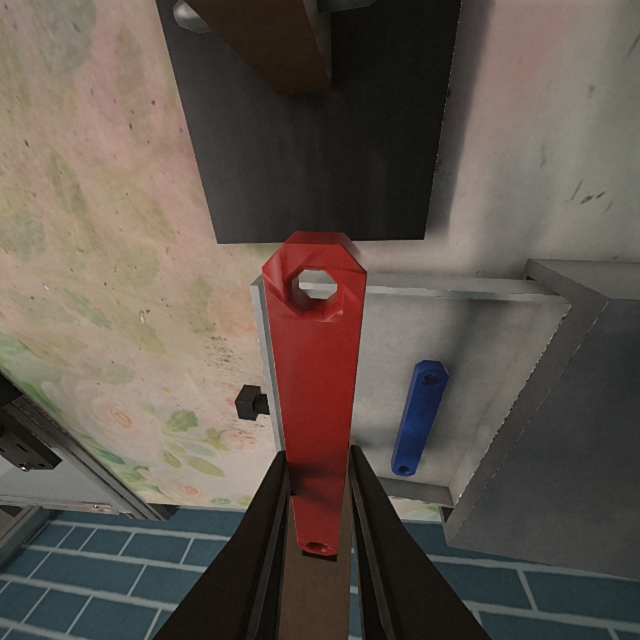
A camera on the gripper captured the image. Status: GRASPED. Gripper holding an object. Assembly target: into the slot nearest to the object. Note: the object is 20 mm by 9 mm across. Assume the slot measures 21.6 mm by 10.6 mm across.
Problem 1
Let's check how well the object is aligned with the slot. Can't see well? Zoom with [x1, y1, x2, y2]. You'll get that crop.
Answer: [220, 430, 430, 640]
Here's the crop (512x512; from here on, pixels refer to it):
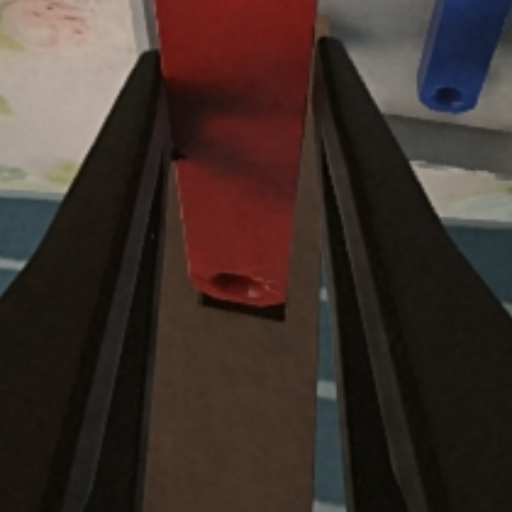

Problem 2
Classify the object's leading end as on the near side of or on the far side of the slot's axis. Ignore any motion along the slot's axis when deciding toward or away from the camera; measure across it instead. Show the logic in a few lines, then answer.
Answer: Leading end at (240, 274), slot at (243, 285)
Gap along the axis ≈ 27.3 mm
Pushed straight in, it lands at (241, 320)
Its miss has a component of 34.9 px to the near side
Scale that way ≈ 5.42 px/mm
Offset = 34.9 / 5.42 = 6.4 mm
Answer: Near side

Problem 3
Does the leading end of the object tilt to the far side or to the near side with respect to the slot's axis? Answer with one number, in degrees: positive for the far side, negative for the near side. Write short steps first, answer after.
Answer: If it were straight, the object would be seen about 17° from end-on
It's seen about 16° from end-on
Its back end leans 17 - 16 = 1° to the near side, so its leading end points to the far side
Answer: 1

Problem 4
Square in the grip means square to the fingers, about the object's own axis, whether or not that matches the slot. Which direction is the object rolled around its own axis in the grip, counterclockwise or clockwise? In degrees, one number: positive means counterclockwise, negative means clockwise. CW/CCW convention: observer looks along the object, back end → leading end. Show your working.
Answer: Across its leading end, its midline runs from (211, 269) to (270, 280)
Square in the fingers, that would run from (210, 275) to (270, 274)
So it's rolled about 9° clockwise
Answer: -9

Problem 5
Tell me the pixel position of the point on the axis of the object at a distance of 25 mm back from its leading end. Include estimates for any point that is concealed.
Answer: (240, 228)

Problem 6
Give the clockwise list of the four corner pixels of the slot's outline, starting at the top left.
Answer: (205, 250), (288, 267), (284, 323), (196, 304)

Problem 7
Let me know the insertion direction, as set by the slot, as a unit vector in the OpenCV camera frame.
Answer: [0.01, 0.86, 0.51]

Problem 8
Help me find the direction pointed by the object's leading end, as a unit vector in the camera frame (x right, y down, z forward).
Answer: [0.00, 0.85, 0.53]

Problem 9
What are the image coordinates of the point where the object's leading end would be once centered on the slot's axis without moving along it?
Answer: (243, 238)
